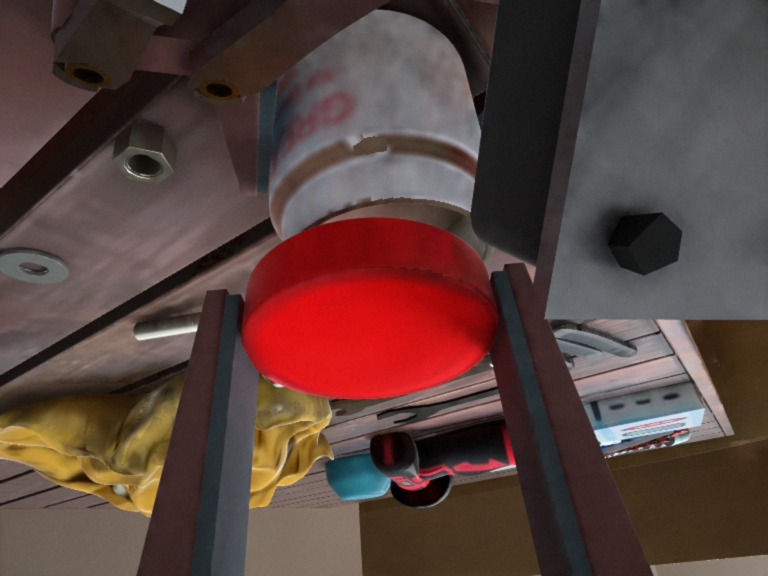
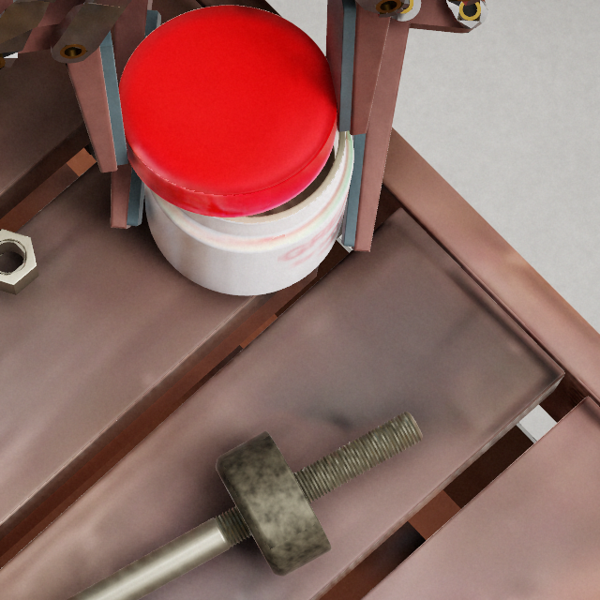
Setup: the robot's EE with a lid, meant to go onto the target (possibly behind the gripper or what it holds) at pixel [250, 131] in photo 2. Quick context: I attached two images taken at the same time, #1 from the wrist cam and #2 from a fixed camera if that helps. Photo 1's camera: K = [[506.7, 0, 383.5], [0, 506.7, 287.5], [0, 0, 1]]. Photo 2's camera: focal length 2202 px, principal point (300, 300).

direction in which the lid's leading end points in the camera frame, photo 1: [-0.08, -0.80, 0.59]
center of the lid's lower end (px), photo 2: (228, 122)
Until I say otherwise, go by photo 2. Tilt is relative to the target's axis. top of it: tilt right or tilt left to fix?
right
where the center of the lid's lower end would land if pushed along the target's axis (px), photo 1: (365, 266)
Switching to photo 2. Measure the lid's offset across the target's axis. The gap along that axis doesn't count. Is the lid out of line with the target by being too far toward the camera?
Yes
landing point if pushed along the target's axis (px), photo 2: (227, 134)
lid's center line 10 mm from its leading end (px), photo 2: (227, 102)
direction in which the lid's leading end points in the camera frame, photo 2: [0.00, 0.42, 0.91]
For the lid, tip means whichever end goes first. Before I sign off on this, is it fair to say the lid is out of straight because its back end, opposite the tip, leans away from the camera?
Yes
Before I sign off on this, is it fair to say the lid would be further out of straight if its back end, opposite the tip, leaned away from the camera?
Yes
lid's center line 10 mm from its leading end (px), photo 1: (371, 336)
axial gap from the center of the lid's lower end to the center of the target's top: 9.2 mm
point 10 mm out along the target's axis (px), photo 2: (251, 118)
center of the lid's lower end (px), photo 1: (369, 300)
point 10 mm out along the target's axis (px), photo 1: (394, 300)
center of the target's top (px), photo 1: (389, 263)
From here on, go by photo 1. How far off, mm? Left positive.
5.9 mm
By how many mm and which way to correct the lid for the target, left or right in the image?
5.9 mm right
